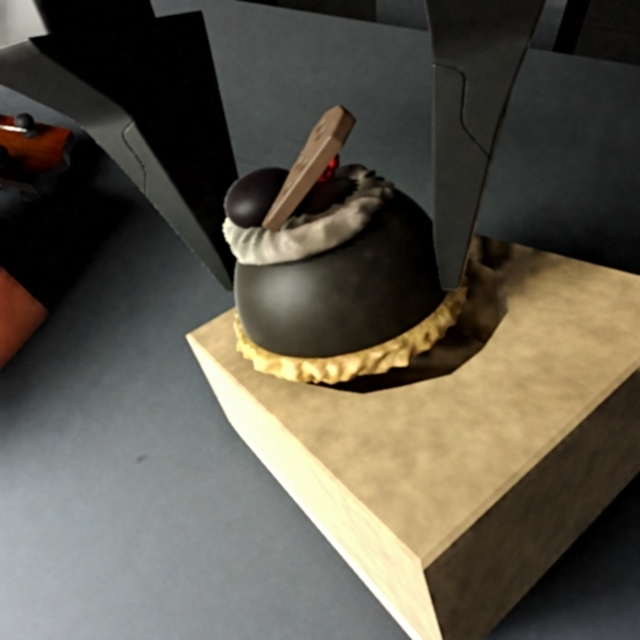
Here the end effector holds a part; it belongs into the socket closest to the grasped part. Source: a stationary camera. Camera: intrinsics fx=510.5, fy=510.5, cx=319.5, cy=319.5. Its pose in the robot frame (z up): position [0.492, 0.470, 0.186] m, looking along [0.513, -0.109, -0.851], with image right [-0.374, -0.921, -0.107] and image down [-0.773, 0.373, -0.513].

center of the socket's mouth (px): [384, 309]
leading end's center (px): [349, 308]
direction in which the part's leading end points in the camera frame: [0.26, 0.79, 0.55]
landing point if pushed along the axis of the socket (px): [351, 316]
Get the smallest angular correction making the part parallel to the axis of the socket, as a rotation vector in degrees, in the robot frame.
[0, 0, 0]
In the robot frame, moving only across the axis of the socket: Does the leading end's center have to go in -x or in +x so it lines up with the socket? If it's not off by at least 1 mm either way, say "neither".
-x
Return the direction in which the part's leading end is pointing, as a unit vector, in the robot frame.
[-0.43, -0.01, -0.90]
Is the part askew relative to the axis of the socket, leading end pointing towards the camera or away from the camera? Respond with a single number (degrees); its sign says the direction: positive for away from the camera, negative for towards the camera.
1
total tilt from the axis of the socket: 1 degree
